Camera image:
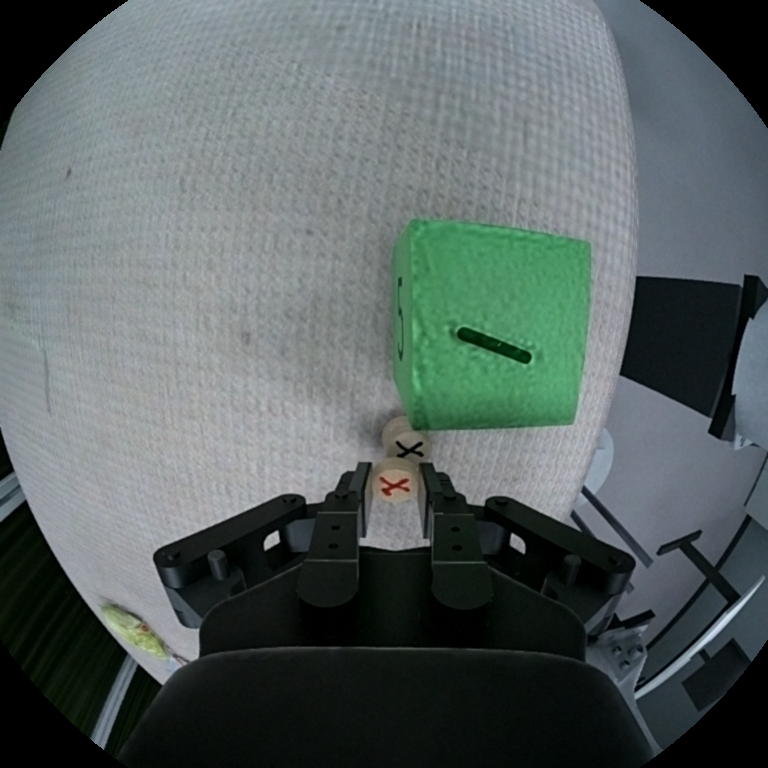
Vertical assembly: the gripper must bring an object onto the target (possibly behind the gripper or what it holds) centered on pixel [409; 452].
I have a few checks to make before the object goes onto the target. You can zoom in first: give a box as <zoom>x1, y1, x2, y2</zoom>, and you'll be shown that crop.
<zoom>340, 410, 450, 520</zoom>
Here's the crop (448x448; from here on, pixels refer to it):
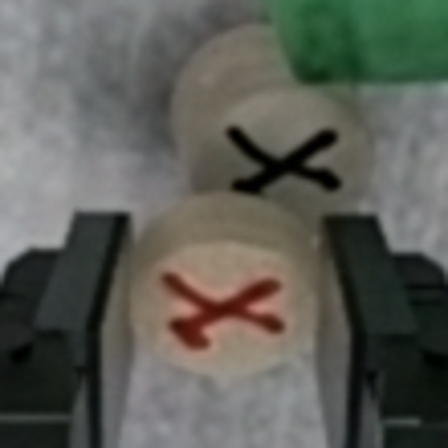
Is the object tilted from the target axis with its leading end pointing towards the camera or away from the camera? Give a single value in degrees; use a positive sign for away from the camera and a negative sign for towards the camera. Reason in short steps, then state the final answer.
Leading end at [225, 260]
10 mm back along its center line: [224, 313]
If it were straight, that would be at [231, 305]
The difference has a component of 7.8 px away from the camera
At about 6.67 px/mm, that's 7.8 / 6.67 = 1.2 mm
Its rear end leans asin(1.2 / 10) = 7° that way, so its leading end points towards the camera
Answer: -7
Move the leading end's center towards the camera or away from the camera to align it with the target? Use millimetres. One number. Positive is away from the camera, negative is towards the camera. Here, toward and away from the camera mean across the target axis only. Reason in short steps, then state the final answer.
Leading end at [225, 260], target at [283, 171]
Gap along the axis ≈ 3.7 mm
Pushed straight on, it lands at [223, 244]
Its miss has a component of 60.6 px away from the camera
Scale that way ≈ 6.64 px/mm
Offset = 60.6 / 6.64 = 9.1 mm
Answer: -9.1
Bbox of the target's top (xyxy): [191, 88, 375, 250]
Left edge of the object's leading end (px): [133, 269]
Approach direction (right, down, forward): [-0.04, -0.29, 0.96]
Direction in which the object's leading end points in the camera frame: [0.04, -0.42, 0.91]
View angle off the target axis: 30°
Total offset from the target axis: 13.0 mm
